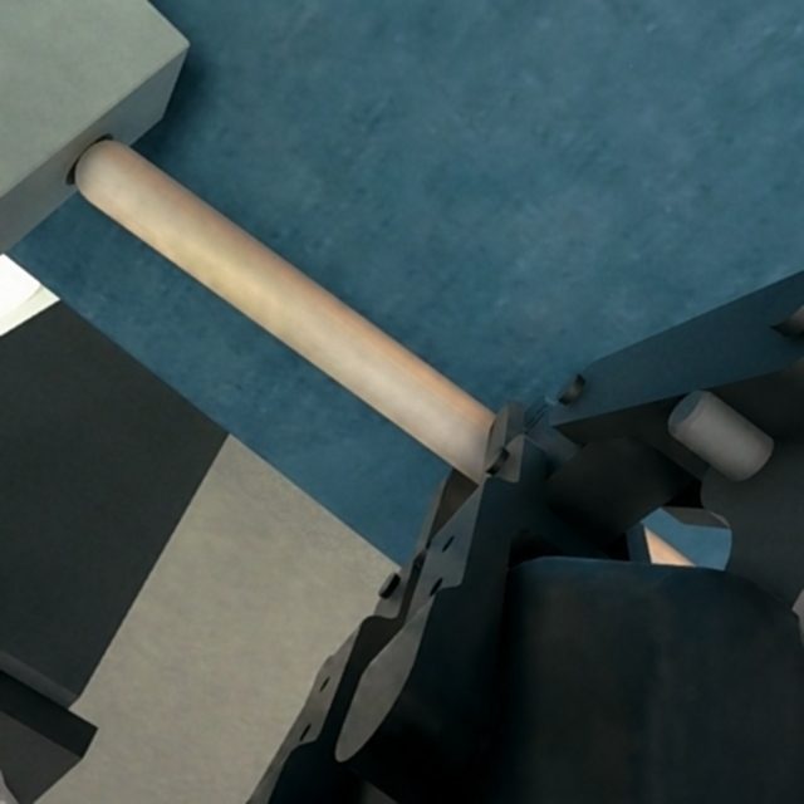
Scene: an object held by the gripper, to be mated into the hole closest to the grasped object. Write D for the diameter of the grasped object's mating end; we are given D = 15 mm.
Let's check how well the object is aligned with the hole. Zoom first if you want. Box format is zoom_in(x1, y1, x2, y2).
zoom_in(0, 10, 330, 340)
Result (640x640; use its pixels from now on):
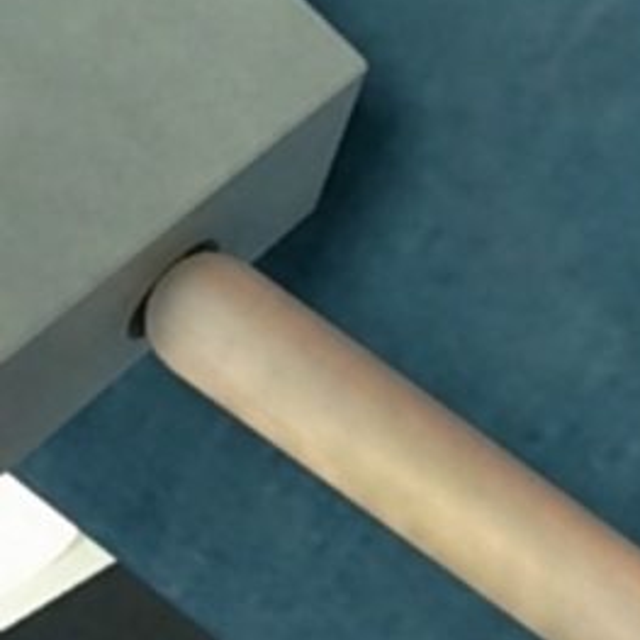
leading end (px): (175, 292)
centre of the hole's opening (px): (174, 289)
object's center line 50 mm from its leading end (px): (529, 555)
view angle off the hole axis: 76 degrees
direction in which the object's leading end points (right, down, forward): [-0.80, -0.60, -0.03]
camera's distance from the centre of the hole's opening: 18.1 cm
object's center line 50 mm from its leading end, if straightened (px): (513, 588)
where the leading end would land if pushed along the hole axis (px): (165, 283)
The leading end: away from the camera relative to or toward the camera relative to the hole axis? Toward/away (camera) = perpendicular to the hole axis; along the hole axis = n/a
toward
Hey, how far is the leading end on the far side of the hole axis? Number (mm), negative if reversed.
-5
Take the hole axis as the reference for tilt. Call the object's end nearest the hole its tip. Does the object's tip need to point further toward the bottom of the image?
No
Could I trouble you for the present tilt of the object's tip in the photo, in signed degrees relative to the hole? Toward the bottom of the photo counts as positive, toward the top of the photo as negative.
+5°
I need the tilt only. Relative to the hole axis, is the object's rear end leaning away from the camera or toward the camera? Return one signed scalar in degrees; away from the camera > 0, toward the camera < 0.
-14
